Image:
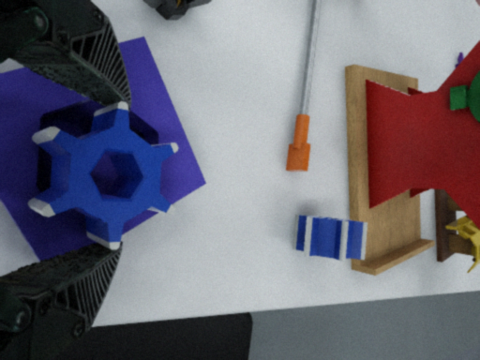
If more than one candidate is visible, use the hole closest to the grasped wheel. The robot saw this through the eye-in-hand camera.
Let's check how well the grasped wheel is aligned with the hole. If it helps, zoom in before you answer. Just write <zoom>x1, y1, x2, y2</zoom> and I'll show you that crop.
<zoom>0, 10, 290, 300</zoom>
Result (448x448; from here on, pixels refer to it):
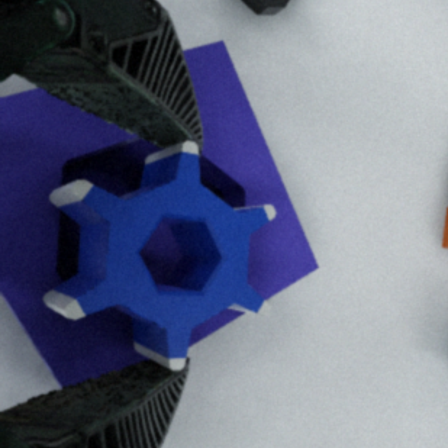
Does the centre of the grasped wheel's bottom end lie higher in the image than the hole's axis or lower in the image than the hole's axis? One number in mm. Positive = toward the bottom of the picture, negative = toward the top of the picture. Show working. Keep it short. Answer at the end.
Leading end at [146, 253], hole at [161, 228]
Gap along the axis ≈ 2.3 mm
Pushed straight in, it lands at [145, 253]
Its miss has a component of 24.8 px toward the bottom of the picture
Scale that way ≈ 2.69 px/mm
Offset = 24.8 / 2.69 = 9.2 mm
Final answer: 9.2
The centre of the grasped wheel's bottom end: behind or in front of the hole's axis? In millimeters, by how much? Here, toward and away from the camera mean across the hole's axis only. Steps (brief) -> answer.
Leading end at [146, 253], hole at [161, 228]
Gap along the axis ≈ 2.3 mm
Pushed straight in, it lands at [145, 253]
Its miss has a component of 17.6 px toward the viewer
Scale that way ≈ 2.8 px/mm
Offset = 17.6 / 2.8 = 6.3 mm
Final answer: In front, 6.3 mm
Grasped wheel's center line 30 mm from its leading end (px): [176, 255]
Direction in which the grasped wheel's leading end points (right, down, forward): [-0.65, -0.03, 0.76]
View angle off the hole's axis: 17°
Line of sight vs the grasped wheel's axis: 17°
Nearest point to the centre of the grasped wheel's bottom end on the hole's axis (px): [163, 227]
